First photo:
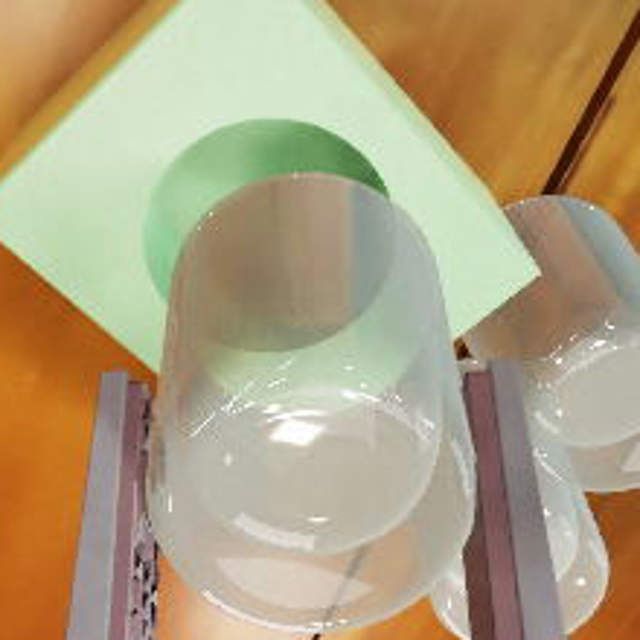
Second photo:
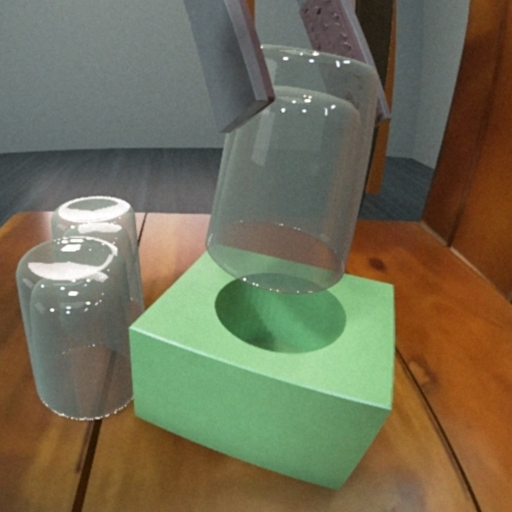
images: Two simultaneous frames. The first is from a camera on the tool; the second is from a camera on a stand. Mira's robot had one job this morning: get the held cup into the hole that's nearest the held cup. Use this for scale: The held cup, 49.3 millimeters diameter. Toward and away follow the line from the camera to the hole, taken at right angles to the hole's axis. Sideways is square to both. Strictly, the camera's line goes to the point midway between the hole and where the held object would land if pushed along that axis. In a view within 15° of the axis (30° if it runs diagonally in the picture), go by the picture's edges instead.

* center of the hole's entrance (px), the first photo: [270, 242]
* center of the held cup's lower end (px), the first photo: [305, 303]
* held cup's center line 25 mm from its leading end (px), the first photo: [307, 364]
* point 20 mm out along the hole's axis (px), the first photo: [274, 286]
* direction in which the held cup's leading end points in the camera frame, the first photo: [0.00, -0.44, 0.90]
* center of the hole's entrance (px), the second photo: [281, 307]
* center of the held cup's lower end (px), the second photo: [275, 252]
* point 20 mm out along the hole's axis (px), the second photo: [290, 260]
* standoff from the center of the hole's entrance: 23 mm
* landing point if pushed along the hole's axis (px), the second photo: [266, 307]
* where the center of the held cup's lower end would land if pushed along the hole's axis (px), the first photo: [297, 251]
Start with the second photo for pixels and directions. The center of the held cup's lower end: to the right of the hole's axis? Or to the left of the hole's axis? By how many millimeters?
5 mm left
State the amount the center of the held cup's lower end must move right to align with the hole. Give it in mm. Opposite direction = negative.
5
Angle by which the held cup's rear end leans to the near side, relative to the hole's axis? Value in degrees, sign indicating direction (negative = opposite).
1
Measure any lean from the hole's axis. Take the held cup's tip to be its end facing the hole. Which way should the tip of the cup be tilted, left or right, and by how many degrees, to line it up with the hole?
Right, 5 degrees
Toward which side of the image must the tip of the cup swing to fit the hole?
Right
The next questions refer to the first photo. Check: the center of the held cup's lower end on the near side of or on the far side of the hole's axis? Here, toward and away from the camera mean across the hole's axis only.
far side
